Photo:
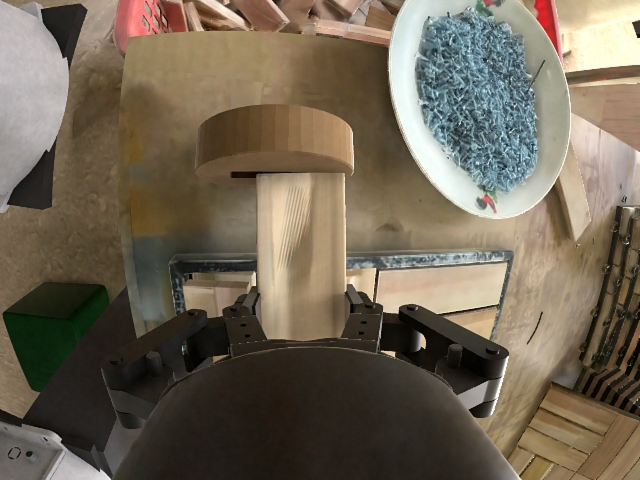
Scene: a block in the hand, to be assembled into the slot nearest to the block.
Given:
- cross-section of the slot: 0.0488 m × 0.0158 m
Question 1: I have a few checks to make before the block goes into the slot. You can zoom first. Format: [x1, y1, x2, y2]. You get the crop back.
[170, 160, 470, 460]
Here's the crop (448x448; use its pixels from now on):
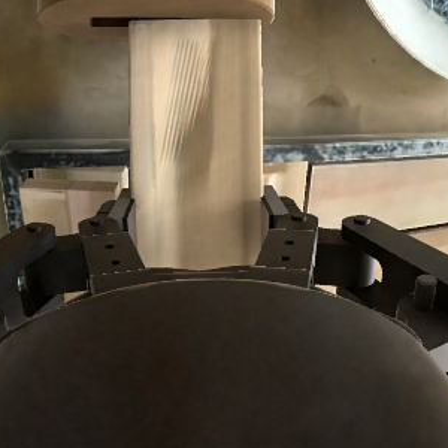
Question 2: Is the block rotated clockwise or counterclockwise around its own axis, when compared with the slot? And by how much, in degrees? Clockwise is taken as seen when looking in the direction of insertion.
counterclockwise, 10 degrees
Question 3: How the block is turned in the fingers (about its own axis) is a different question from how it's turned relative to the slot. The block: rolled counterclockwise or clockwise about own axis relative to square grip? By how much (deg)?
counterclockwise, 1 degree
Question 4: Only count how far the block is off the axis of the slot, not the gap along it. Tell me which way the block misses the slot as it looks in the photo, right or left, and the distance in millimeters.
Right, 14.2 millimeters
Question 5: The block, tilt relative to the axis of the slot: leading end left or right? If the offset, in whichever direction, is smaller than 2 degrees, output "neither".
neither
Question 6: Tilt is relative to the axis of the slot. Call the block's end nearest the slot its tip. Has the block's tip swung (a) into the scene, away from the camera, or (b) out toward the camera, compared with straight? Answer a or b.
b
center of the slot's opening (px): [155, 22]
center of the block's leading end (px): [194, 22]
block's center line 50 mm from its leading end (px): [196, 159]
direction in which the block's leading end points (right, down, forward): [-0.02, -1.00, -0.01]
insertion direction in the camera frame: [-0.02, -1.00, 0.02]
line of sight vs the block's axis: 79 degrees
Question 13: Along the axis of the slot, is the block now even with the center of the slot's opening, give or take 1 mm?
yes
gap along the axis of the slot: 0.2 mm
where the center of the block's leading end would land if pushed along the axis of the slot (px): [194, 21]
